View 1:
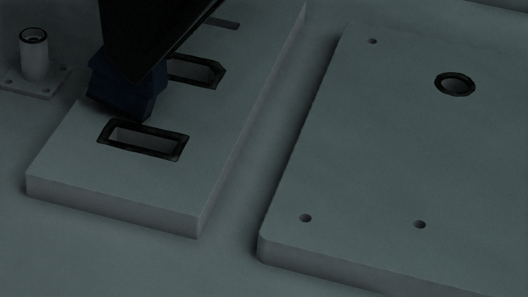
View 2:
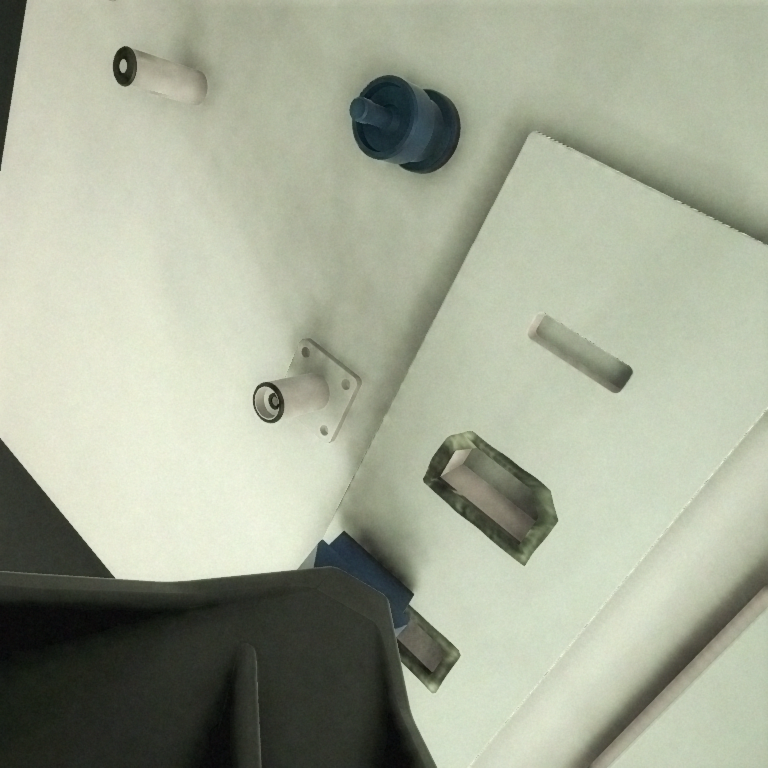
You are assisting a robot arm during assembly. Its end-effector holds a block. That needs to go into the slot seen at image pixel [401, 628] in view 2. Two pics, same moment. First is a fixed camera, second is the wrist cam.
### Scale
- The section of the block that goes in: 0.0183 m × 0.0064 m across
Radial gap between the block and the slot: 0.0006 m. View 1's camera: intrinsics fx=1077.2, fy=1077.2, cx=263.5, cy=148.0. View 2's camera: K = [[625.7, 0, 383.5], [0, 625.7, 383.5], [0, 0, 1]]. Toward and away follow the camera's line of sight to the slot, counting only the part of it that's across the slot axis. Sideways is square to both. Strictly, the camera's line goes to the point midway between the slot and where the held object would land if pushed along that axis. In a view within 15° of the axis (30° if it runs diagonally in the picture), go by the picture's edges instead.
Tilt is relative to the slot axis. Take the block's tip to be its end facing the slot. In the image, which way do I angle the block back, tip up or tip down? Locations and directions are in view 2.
Tip down

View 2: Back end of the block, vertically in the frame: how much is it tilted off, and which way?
9°, down

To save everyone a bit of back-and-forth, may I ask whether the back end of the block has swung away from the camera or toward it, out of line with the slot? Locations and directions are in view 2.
Toward

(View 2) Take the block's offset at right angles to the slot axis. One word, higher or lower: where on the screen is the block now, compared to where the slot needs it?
higher

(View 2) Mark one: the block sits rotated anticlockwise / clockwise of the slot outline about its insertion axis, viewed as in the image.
clockwise

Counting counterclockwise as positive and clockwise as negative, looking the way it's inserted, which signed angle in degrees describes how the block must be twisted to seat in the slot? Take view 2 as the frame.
7°

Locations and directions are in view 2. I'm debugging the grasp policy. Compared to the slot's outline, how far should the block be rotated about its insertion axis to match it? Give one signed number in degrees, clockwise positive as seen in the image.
-7°
